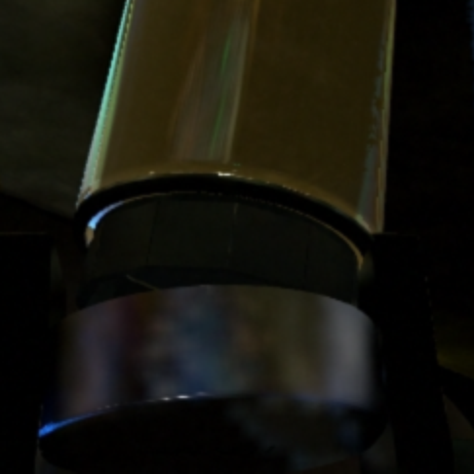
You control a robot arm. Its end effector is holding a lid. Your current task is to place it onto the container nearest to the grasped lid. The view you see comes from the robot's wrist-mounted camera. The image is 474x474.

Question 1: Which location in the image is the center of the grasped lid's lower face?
(210, 348)

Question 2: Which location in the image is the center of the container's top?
(215, 324)

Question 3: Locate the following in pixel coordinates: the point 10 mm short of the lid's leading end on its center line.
(213, 426)

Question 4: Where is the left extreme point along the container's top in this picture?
(76, 304)

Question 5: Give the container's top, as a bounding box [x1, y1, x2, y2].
[77, 265, 354, 370]

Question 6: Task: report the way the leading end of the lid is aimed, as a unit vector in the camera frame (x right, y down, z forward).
[-0.06, -0.87, 0.50]

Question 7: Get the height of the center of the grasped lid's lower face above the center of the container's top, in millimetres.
4.1

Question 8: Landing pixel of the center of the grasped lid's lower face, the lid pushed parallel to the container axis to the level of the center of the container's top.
(215, 319)

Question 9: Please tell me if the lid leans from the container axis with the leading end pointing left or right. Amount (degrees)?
10.0° left

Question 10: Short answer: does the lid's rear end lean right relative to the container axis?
Yes

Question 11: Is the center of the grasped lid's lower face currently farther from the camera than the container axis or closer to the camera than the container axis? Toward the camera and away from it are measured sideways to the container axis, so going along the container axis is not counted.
Closer

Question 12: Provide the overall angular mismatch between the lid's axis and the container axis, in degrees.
10.0
